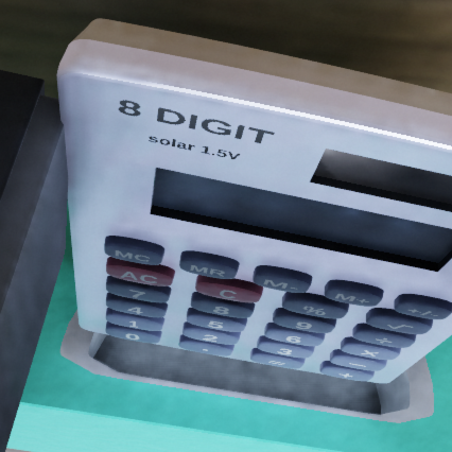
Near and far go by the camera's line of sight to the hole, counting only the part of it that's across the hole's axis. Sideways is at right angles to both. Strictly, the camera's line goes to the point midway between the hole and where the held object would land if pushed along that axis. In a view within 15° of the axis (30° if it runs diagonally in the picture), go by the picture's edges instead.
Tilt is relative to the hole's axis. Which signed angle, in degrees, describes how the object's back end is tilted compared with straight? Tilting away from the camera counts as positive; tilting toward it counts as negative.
-3°

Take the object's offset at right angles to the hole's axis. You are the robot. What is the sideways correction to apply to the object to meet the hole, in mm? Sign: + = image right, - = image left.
+4 mm
